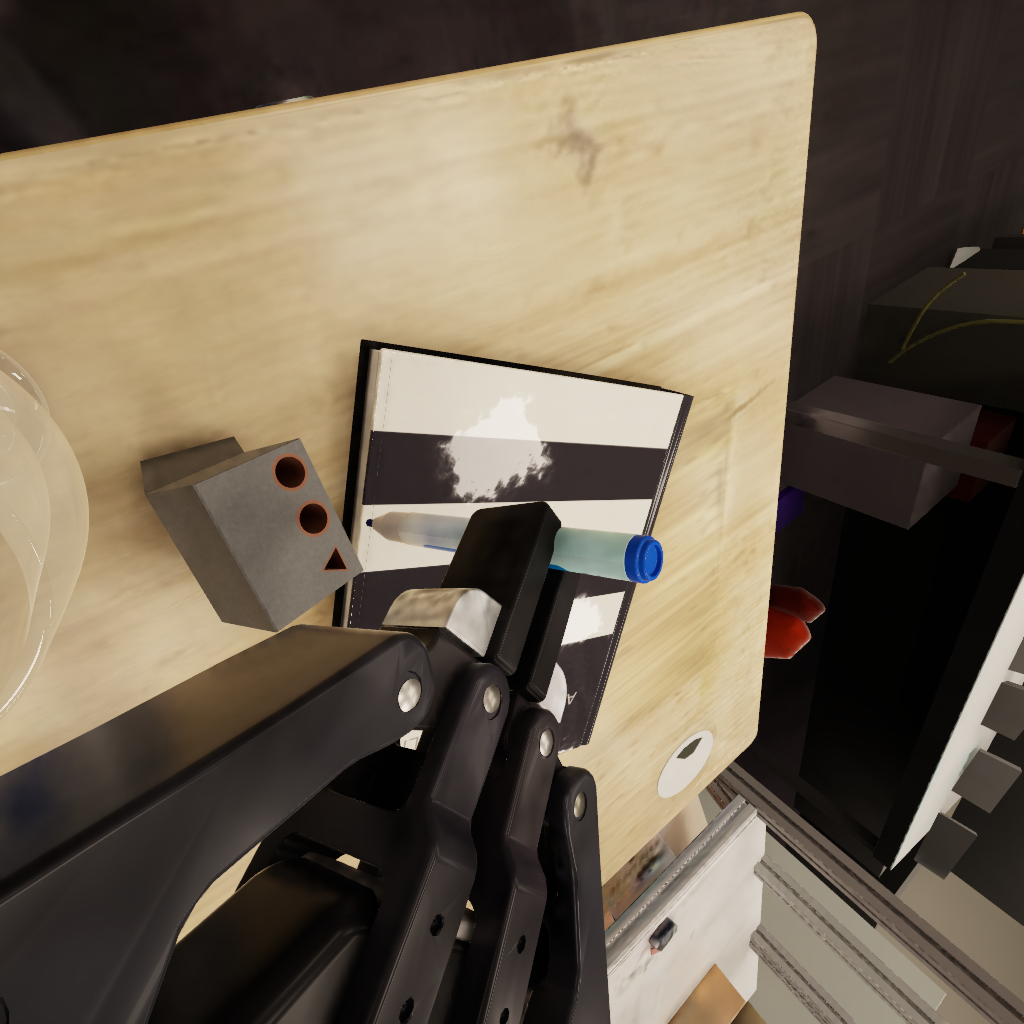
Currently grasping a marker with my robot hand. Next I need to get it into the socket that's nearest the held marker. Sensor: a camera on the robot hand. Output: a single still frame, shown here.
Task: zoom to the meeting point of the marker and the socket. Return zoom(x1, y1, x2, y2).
zoom(240, 410, 470, 640)
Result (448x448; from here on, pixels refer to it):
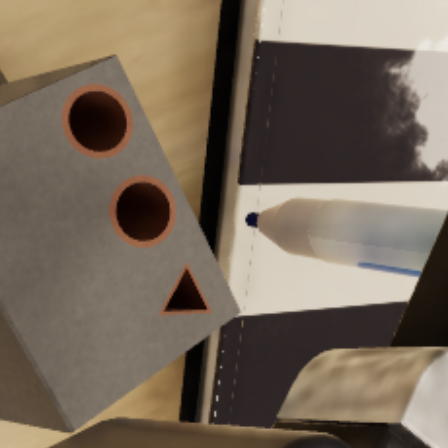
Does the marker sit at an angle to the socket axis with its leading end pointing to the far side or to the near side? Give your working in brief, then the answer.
If it were straight, the marker would be seen about 35° from end-on
It's seen about 34° from end-on
Its rear end leans 35 - 34 = 1° to the near side, so its leading end points to the far side
Answer: Far side
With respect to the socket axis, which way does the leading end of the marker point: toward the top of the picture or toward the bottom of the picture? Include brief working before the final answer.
Leading end at [249, 219]
30 mm back along its center line: [369, 235]
If it were straight, that would be at [374, 212]
The difference has a component of 22.7 px toward the bottom of the picture
At about 7.04 px/mm, that's 22.7 / 7.04 = 3.2 mm
Its rear end leans asin(3.2 / 30) = 6° that way, so its leading end points toward the top of the picture
Answer: Up
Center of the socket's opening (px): [143, 211]
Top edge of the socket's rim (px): [141, 181]
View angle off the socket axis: 30°
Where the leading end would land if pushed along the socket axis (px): [144, 225]
